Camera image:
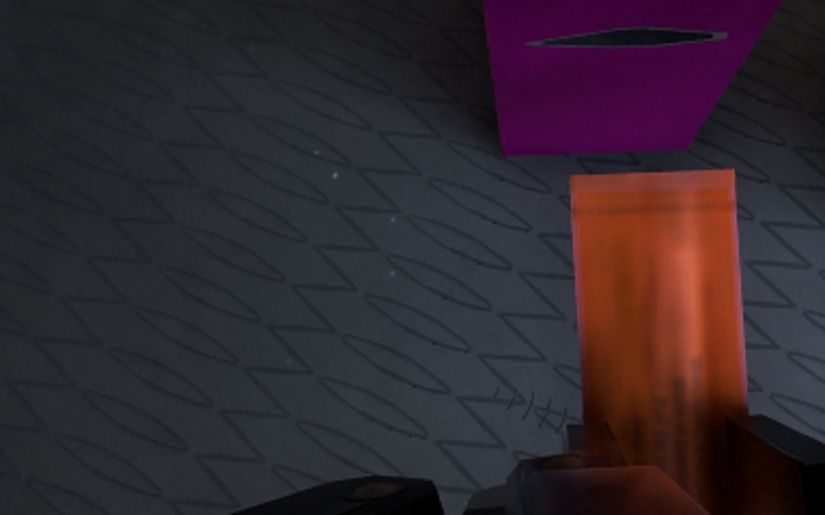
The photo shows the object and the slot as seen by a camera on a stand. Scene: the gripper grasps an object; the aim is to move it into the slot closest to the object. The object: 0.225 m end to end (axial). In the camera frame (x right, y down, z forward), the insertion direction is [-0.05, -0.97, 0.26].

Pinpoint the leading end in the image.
(651, 171)

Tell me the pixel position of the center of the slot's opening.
(626, 37)

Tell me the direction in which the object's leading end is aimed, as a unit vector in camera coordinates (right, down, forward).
[-0.05, -1.00, 0.06]

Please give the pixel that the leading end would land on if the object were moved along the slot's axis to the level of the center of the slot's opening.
(641, 47)

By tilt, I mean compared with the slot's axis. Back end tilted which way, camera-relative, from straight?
Away from the camera.

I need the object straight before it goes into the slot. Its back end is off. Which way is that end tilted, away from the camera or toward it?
Away from the camera.

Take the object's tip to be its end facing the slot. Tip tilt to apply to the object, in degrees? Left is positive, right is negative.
+2°

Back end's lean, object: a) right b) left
b

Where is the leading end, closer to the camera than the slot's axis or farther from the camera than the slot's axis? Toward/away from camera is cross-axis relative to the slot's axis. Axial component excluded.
farther

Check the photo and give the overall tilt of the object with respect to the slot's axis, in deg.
11 degrees
